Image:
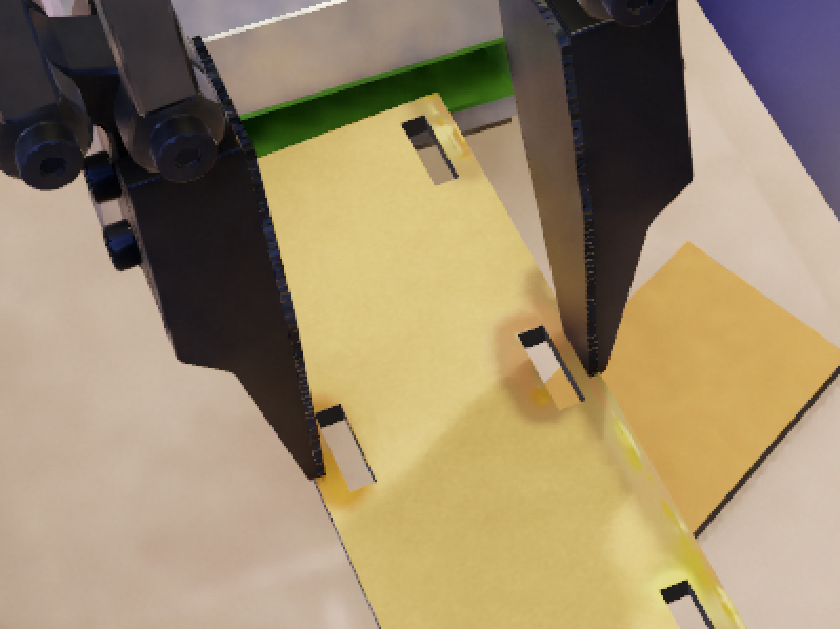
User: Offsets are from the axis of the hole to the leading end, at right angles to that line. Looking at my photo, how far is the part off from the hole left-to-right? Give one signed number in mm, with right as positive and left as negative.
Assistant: -8.9 mm
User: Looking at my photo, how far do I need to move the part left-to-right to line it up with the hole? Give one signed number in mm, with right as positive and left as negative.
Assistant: +8.9 mm
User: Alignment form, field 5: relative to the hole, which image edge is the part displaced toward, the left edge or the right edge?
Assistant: Left edge
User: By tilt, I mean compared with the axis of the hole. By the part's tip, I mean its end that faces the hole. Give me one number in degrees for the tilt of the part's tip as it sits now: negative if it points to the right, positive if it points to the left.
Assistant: +4°
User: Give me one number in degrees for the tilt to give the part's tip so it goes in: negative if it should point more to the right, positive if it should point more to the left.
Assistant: -4°
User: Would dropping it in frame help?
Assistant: No
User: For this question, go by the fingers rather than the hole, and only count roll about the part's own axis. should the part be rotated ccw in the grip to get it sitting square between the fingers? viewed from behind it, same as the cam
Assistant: no
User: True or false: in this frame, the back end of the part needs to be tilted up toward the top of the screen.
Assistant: True
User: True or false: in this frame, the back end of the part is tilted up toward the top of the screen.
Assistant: False
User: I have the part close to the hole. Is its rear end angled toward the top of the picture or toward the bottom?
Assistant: Bottom
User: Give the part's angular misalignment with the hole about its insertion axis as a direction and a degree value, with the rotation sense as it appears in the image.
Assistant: anticlockwise 4 deg
